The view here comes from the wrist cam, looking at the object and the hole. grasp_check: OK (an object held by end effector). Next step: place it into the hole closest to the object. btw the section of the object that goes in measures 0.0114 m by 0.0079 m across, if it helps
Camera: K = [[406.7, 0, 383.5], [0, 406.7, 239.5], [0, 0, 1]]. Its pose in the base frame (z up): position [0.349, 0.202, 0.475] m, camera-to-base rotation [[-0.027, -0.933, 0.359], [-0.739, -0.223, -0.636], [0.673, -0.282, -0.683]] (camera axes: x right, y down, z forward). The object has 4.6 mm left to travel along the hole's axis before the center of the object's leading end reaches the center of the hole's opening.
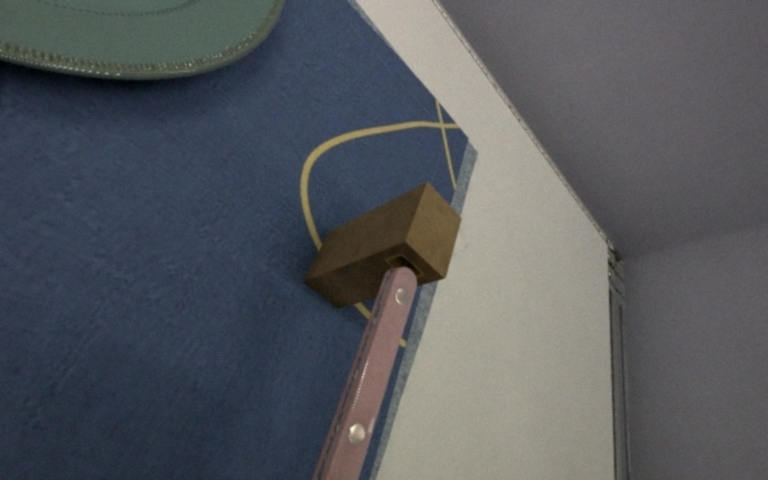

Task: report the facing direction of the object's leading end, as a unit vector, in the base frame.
[0.93, -0.35, 0.11]
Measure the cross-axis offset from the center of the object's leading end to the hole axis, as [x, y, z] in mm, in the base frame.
[-1.2, -2.4, -4.0]
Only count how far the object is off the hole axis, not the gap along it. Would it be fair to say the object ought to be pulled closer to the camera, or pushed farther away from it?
pushed
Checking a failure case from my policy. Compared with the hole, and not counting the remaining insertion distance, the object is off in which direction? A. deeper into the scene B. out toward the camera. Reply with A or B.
B
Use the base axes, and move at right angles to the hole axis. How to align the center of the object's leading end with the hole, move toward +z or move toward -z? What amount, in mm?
4 mm -z
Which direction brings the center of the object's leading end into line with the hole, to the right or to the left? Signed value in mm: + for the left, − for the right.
0
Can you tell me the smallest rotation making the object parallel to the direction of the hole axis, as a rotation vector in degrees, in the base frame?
[3, 6, -6]
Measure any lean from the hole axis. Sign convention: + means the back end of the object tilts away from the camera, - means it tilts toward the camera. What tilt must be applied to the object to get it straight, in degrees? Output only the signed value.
-9
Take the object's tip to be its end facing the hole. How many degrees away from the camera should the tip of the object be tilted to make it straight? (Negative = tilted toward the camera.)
9°
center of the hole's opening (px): [404, 267]
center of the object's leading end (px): [404, 270]
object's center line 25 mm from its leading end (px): [383, 331]
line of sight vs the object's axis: 65°
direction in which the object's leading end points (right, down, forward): [0.31, -0.82, 0.48]
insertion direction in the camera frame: [0.30, -0.74, 0.60]
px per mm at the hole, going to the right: 2.5
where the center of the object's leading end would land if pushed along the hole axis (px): [407, 260]
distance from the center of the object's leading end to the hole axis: 5 mm
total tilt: 9°
